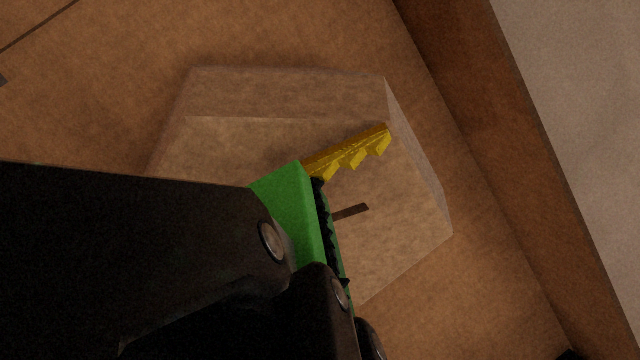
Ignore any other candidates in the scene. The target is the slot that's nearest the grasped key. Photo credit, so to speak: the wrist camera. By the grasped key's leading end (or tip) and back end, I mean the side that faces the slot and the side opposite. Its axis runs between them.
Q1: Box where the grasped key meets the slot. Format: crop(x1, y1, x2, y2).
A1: crop(90, 0, 450, 360)
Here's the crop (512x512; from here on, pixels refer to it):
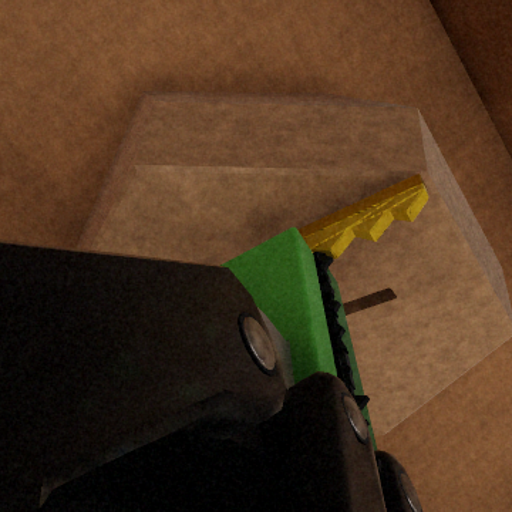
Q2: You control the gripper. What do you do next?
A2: Tilt the grasped key's back end 11° further from the camera, pivoting on its leading end. Move the grasped key 31 mm further from the camera. Then push it straight in.
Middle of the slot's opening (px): (285, 330)
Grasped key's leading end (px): (292, 239)
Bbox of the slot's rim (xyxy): [184, 287, 397, 367]
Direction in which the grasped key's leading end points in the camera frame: [-0.02, -0.57, 0.82]
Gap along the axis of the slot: 4 mm
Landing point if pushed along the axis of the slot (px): (293, 222)
